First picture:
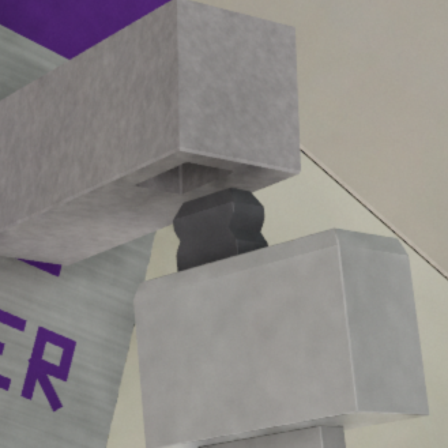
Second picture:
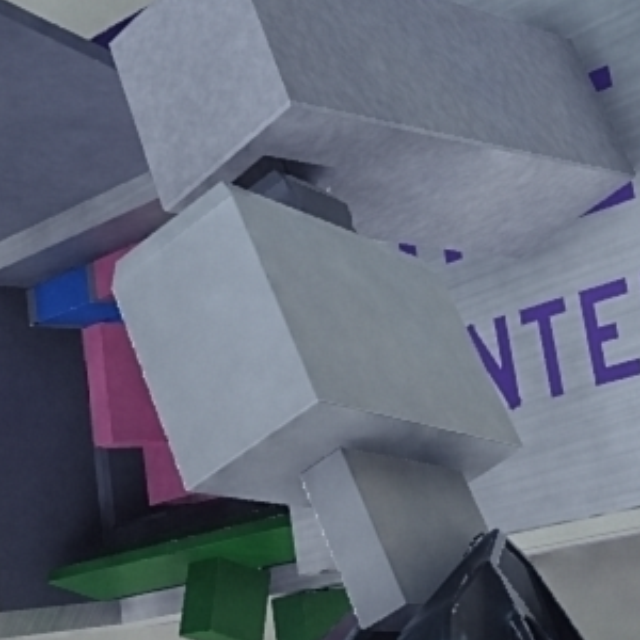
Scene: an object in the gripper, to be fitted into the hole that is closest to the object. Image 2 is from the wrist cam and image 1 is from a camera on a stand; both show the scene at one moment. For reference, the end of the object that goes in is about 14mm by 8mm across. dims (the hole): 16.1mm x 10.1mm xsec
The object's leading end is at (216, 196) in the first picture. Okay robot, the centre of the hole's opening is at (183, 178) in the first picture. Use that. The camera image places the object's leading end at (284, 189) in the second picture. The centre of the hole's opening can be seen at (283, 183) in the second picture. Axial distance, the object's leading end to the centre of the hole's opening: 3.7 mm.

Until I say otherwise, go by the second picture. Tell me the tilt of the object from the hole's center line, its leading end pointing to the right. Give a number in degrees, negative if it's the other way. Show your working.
Leading end at (284, 189)
50 mm back along its center line: (442, 547)
If it were straight, that would be at (421, 563)
The difference has a component of 25.2 px to the right
At about 8.92 px/mm, that's 25.2 / 8.92 = 2.8 mm
Its tail end leans asin(2.8 / 50) = 3° that way, so its leading end points to the left
So: -3
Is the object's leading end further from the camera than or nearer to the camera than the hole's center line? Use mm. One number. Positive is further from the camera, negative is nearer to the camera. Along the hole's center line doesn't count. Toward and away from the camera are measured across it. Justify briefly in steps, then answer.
The second picture: leading end at (284, 189), hole at (283, 183)
The first picture: leading end at (216, 196), hole at (183, 178)
Let g be the gap along the axis, d the offset away from the second picture's camera, and s the offset to the right in the second picture
s ≈ -0.1 mm
In the second picture it looks 0.8 mm out along the axis: 0.9 g + 0.44 d = 0.8
In the first picture it looks 5.4 mm across the axis (right is positive): -0.96 d + 0.28 s = 5.4
Solving: g = 3.7 mm, d = -5.7 mm
So: -5.7
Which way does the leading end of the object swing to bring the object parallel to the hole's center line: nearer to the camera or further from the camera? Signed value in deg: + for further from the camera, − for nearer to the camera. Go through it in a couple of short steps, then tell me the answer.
If it were straight, the object would be seen about 64° from end-on
It's seen about 60° from end-on
Its tail end leans 64 - 60 = 4° nearer to the camera, so its leading end points further from the camera
So: -4
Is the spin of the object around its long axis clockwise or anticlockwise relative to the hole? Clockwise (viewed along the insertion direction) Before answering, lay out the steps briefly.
Across its leading end, its midline runs from (265, 204) to (303, 175)
Matched to the hole, that would run from (268, 205) to (300, 174)
So it's rolled about 11° clockwise
So: clockwise
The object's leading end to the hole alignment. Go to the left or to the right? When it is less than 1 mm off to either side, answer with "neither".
neither
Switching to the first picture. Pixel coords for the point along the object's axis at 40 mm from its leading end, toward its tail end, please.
(240, 435)
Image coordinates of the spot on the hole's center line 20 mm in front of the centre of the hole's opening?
(185, 293)
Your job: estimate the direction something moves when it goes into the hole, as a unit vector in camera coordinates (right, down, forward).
[0.00, -0.95, 0.31]
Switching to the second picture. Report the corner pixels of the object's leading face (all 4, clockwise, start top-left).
(236, 192), (275, 163), (331, 187), (293, 215)
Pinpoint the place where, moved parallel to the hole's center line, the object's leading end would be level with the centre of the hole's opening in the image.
(275, 165)
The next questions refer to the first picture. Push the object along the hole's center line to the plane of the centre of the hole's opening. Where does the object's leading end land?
(215, 175)
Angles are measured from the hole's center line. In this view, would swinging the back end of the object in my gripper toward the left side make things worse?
No
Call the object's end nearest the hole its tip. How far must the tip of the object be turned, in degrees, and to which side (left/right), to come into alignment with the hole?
4 degrees, right
